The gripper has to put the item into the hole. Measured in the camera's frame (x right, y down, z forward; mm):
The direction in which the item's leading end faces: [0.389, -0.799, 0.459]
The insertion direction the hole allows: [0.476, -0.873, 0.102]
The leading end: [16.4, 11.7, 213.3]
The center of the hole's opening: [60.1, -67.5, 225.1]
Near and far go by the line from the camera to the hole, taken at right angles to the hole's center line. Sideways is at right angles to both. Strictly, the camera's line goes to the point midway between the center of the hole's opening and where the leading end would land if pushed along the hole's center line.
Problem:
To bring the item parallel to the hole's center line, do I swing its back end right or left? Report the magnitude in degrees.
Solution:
Left, 4°

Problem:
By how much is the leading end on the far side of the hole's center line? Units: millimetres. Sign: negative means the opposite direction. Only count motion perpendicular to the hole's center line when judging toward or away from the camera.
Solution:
-2.5

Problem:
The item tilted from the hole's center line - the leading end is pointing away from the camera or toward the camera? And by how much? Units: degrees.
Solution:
Away, 21°
